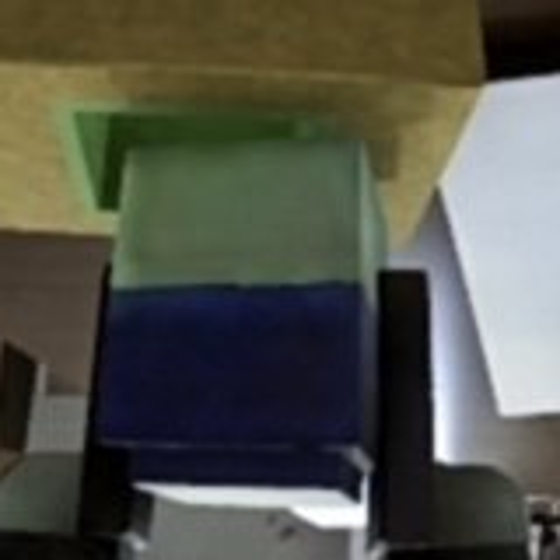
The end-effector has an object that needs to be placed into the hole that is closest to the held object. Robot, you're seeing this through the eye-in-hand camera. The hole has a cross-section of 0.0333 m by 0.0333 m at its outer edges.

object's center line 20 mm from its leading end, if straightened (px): (262,323)
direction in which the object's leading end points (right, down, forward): [0.05, -0.89, 0.46]
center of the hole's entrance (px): (194,171)
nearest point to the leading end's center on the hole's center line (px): (192,201)
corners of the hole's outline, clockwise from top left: (71,110), (314,122), (294,221), (97,210)
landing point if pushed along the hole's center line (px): (267,160)
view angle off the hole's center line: 63°
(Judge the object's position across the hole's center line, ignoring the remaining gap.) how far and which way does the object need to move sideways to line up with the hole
10.8 mm left
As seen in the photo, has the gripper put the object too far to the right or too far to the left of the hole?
It has put it too far to the right.
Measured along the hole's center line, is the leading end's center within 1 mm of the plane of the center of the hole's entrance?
no
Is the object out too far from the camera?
No
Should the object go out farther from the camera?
Yes
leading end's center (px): (266,190)
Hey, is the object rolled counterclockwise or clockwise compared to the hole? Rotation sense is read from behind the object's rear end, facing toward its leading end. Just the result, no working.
counterclockwise
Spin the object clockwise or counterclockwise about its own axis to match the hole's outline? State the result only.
clockwise
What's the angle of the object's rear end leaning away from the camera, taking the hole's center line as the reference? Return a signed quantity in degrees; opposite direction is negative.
1
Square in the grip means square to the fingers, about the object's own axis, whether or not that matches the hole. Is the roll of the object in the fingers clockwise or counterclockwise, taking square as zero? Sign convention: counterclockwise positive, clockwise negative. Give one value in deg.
12
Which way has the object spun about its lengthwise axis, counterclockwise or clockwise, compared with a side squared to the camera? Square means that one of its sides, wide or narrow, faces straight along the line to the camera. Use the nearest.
counterclockwise
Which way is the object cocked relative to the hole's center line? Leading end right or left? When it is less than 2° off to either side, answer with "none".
none
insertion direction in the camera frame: [0.03, -0.88, 0.48]
